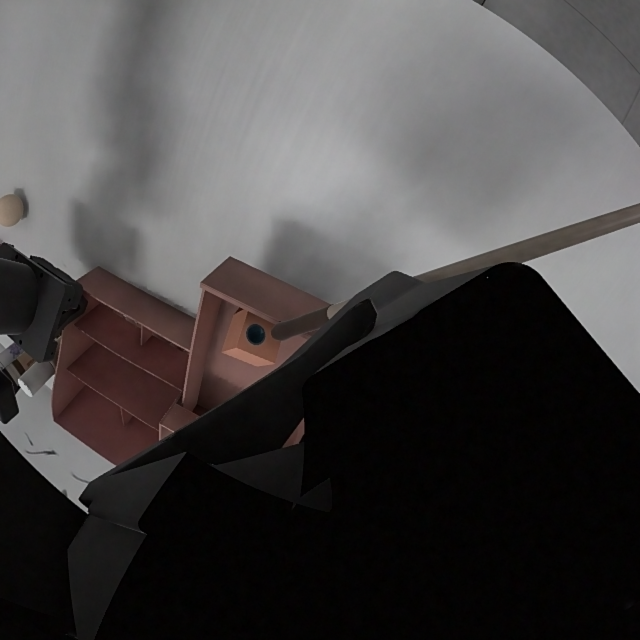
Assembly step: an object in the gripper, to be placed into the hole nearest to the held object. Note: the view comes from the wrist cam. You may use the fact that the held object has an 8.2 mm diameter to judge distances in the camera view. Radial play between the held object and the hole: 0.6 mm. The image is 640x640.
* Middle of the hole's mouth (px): (255,334)
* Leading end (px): (277,332)
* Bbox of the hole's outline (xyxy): [247, 325, 263, 343]
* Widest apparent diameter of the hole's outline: 18 px
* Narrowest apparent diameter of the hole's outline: 16 px
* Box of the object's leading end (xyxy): [270, 325, 284, 340]
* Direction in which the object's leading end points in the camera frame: [-0.53, 0.17, 0.83]
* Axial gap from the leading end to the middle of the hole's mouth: 26.6 mm

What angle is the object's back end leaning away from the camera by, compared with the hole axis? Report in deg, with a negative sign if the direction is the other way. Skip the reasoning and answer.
-5

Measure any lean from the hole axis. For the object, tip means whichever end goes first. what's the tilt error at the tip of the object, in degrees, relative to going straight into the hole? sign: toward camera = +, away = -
-5°

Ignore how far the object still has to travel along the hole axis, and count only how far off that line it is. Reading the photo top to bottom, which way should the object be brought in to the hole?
Toward the top

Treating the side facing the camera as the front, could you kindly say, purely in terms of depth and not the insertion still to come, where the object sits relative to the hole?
In front of it

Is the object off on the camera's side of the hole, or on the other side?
the camera's side
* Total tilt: 5°
